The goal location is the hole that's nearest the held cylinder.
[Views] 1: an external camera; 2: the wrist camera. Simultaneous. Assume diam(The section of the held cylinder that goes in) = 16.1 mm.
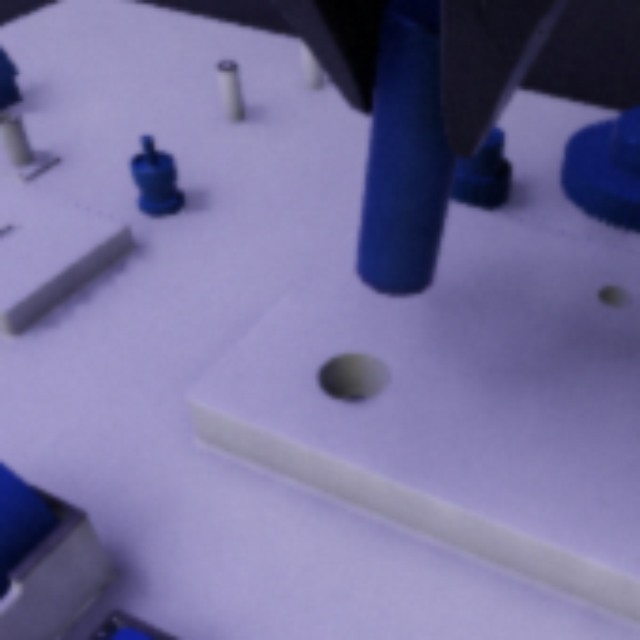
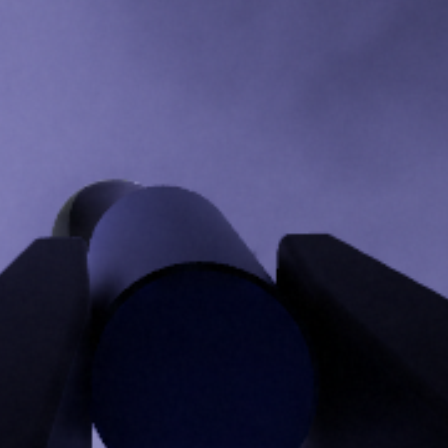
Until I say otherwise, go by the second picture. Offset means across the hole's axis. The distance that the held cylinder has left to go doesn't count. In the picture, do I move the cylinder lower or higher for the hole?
Move it lower in the picture.
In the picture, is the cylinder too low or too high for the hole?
It's too high in the picture.
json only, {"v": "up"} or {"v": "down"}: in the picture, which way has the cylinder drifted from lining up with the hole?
{"v": "up"}
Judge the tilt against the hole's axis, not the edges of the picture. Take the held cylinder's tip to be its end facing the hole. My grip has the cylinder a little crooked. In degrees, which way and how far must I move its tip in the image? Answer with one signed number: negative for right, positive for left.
-8°
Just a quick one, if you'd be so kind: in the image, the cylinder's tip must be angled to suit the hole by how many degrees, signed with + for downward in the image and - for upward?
-2°
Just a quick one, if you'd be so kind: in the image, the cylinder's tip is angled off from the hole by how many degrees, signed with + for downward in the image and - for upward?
+2°
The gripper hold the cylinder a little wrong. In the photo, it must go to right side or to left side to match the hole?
Left side
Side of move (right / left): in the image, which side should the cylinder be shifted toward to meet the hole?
Left
